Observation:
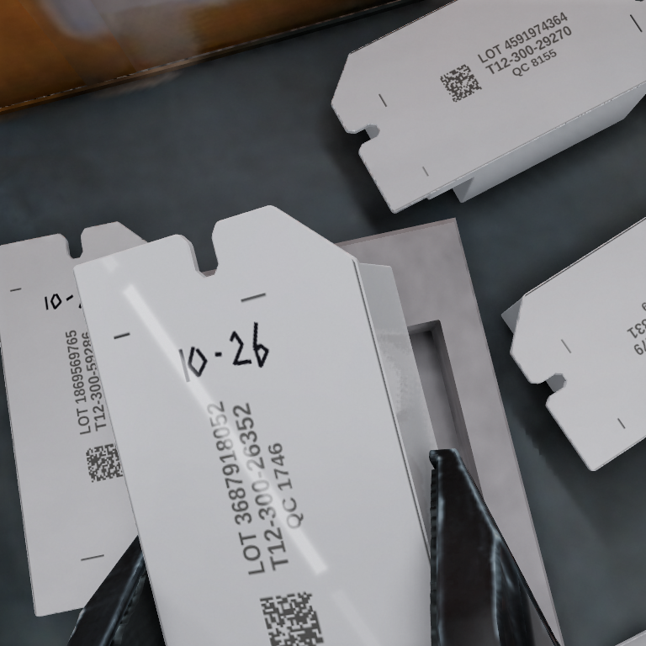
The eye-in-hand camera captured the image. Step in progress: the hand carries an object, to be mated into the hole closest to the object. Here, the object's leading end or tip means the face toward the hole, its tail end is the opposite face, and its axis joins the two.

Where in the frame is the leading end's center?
(324, 479)

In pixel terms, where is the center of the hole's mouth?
(374, 497)

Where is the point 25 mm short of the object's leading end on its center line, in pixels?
(274, 528)

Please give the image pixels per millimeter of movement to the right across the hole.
4.8

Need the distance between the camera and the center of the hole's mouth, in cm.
15.6 cm

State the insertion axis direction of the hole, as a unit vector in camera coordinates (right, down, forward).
[0.03, 0.16, 0.99]

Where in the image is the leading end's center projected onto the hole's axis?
(383, 512)

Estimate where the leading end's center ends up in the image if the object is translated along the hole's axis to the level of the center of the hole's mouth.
(328, 471)

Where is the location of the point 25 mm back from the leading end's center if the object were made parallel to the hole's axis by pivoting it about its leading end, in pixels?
(319, 489)

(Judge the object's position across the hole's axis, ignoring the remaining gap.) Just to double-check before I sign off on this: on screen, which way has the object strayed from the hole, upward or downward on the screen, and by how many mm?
Upward, 5.3 mm

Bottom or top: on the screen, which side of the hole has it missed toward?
top

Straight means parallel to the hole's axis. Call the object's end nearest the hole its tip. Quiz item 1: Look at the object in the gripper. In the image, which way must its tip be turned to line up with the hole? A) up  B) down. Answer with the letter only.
B

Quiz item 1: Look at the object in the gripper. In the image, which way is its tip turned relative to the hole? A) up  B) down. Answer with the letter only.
A

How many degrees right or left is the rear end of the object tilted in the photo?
14° left.

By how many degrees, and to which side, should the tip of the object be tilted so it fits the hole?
14° to the left

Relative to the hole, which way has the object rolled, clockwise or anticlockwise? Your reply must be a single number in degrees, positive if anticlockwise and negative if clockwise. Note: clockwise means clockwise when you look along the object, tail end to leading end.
1

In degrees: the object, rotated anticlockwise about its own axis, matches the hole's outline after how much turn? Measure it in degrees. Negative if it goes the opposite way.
-1
